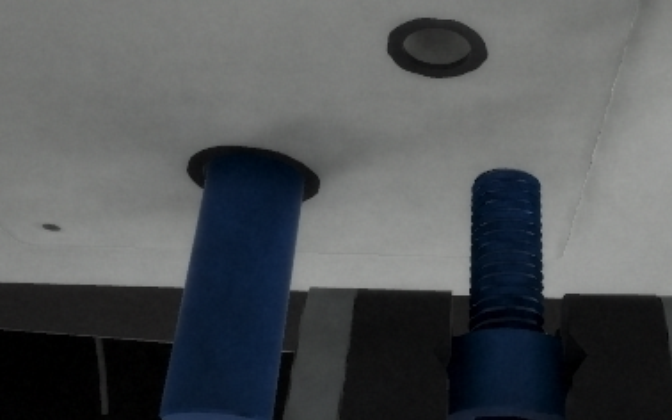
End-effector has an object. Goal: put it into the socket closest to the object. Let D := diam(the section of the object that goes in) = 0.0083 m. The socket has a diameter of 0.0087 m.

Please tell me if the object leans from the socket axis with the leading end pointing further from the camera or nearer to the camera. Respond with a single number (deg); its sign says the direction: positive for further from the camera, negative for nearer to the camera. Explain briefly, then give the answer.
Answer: Leading end at [506, 184]
20 mm back along its center line: [505, 345]
If it were straight, that would be at [504, 349]
The difference has a component of 3.7 px nearer to the camera
At about 2.69 px/mm, that's 3.7 / 2.69 = 1.4 mm
Its tail end leans asin(1.4 / 20) = 4° that way, so its leading end points further from the camera
Final answer: 4
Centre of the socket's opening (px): [436, 49]
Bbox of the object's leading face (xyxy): [471, 165, 540, 201]
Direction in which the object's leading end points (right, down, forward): [0.02, -0.86, 0.51]
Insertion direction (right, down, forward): [0.02, -0.89, 0.45]
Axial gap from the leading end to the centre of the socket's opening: 19.2 mm
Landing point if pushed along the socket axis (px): [507, 52]
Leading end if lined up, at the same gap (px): [429, 182]
